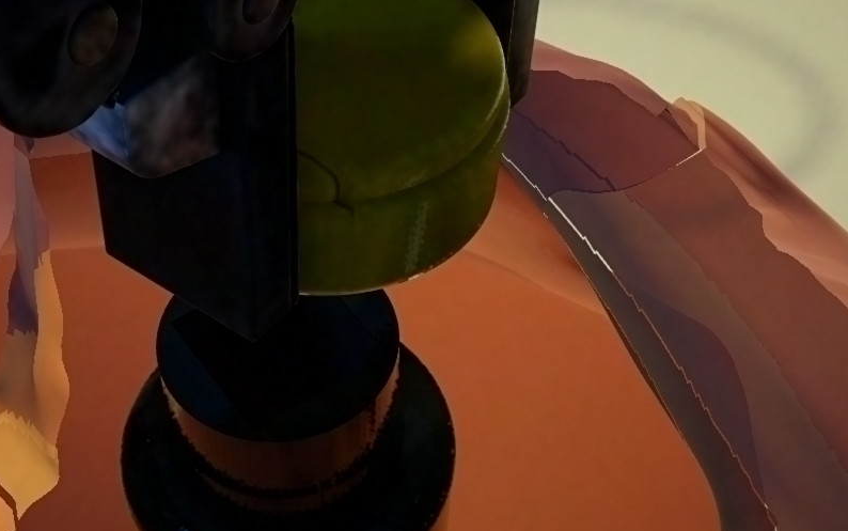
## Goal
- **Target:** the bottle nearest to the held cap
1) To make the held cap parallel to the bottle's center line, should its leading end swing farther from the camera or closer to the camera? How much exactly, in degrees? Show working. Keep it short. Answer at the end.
Leading end at [324, 167]
10 mm back along its center line: [323, 100]
If it were straight, that would be at [321, 106]
The difference has a component of 6.0 px farther from the camera
At about 6.57 px/mm, that's 6.0 / 6.57 = 0.9 mm
Its upper end leans asin(0.9 / 10) = 5° that way, so its leading end points closer to the camera
Answer: farther, 5°
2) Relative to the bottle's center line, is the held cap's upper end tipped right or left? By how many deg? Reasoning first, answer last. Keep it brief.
Leading end at [324, 167]
10 mm back along its center line: [323, 100]
If it were straight, that would be at [321, 106]
The difference has a component of 2.8 px right
At about 9.14 px/mm, that's 2.8 / 9.14 = 0.3 mm
Its upper end leans asin(0.3 / 10) = 2° that way, so its leading end points left
Answer: right, 2°
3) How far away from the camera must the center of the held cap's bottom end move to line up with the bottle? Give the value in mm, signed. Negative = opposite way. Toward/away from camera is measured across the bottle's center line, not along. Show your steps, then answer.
Leading end at [324, 167], bottle at [278, 337]
Gap along the axis ≈ 34.8 mm
Pushed straight on, it lands at [332, 341]
Its miss has a component of 7.8 px closer to the camera
Scale that way ≈ 6.12 px/mm
Offset = 7.8 / 6.12 = 1.3 mm
Answer: 1.3
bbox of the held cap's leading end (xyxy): [149, 58, 496, 295]
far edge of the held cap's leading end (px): [313, 58]
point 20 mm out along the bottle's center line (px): [269, 243]
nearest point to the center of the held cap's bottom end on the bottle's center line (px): [261, 163]
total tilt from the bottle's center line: 6°
